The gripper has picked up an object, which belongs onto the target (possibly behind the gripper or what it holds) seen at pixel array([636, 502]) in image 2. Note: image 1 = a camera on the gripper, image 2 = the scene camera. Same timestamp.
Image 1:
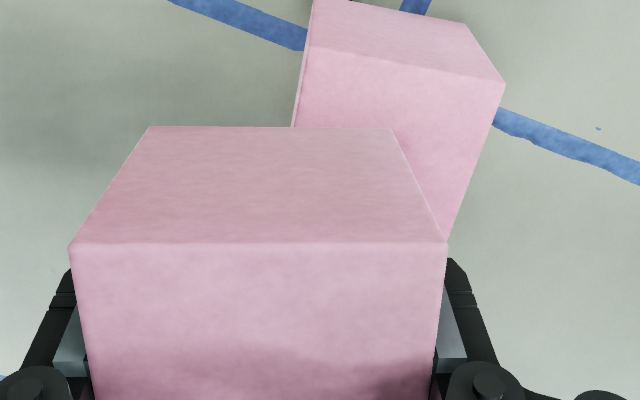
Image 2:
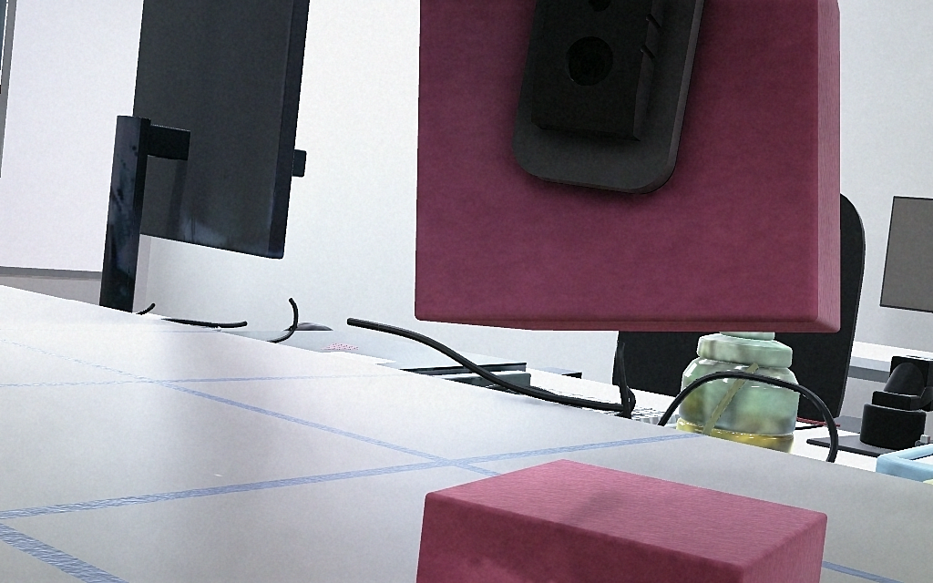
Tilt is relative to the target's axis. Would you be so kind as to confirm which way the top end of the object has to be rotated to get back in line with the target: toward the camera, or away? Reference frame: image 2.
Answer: Toward
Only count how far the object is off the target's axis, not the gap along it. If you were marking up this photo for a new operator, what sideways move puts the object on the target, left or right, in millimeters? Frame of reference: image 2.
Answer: Right, 1.8 mm
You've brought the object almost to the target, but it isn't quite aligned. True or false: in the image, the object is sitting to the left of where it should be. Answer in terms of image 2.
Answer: True
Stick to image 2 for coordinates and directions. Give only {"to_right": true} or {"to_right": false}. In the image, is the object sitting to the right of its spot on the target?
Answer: {"to_right": false}
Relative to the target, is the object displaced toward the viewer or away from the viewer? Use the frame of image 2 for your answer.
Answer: Toward the viewer
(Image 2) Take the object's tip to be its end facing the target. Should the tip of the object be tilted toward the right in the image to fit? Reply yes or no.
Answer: no
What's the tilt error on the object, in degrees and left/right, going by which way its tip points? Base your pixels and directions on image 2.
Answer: 6° right
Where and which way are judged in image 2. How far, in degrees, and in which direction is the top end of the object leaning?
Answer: 6° to the left
